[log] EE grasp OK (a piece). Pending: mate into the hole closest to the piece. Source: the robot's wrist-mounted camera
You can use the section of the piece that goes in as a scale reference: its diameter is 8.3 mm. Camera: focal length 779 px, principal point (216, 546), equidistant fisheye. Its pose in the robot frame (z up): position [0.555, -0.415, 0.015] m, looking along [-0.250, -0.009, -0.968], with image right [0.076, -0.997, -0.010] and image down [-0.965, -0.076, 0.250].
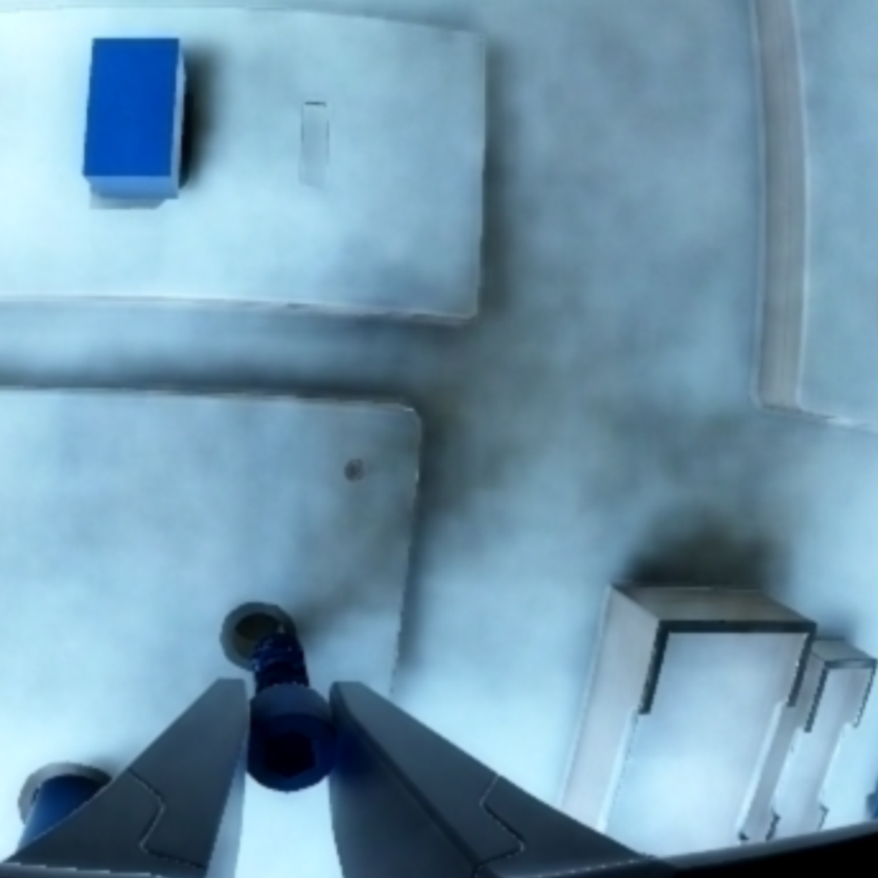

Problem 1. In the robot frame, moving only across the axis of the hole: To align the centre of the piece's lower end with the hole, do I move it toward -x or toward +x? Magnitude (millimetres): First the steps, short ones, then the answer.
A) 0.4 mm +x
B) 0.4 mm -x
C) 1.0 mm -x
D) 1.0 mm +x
Move to the right ≈ -2.7 mm, along [0.22, -0.97, 0.00]
Move further from the camera ≈ -1.6 mm, along [-0.97, -0.22, 0.00]
x: -2.7 × 0.22 + -1.6 × -0.97 = 1.0 mm
So: D

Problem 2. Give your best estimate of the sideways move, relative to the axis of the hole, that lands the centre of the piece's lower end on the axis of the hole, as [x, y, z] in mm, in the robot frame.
[1.0, 3.0, 0.0]

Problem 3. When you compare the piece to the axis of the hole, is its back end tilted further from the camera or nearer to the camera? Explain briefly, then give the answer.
If it were straight, the piece would be seen about 23° from end-on
It's seen about 28° from end-on
Its back end leans 28 - 23 = 5° further from the camera, so its leading end points nearer to the camera
So: further

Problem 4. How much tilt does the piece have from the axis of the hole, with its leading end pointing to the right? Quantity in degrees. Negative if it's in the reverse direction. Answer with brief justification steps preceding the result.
Leading end at (277, 654)
20 mm back along its center line: (286, 721)
If it were straight, that would be at (286, 709)
The difference has a component of 1.9 px to the left
At about 7.19 px/mm, that's 1.9 / 7.19 = 0.3 mm
Its back end leans asin(0.3 / 20) = 1° that way, so its leading end points to the right
So: 1

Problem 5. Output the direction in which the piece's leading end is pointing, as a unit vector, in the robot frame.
[0.09, 0.01, -1.00]

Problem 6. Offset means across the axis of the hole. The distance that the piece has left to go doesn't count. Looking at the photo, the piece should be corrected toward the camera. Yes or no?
Yes

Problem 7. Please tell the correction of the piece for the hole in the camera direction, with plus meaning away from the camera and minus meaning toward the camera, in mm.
-1.6 mm

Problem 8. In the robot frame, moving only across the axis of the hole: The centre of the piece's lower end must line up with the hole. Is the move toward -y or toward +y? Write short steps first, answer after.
Move to the right ≈ -2.7 mm, along [0.22, -0.97, 0.00]
Move further from the camera ≈ -1.6 mm, along [-0.97, -0.22, 0.00]
y: -2.7 × -0.97 + -1.6 × -0.22 = 3.0 mm
So: +y

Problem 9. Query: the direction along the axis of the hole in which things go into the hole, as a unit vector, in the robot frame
[0.00, 0.00, -1.00]

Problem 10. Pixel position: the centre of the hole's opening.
(258, 637)

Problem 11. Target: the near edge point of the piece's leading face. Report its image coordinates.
(274, 631)

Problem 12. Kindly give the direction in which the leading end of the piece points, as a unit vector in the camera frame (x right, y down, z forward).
[0.01, -0.34, 0.94]

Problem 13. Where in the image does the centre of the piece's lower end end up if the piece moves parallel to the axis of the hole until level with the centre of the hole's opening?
(276, 644)
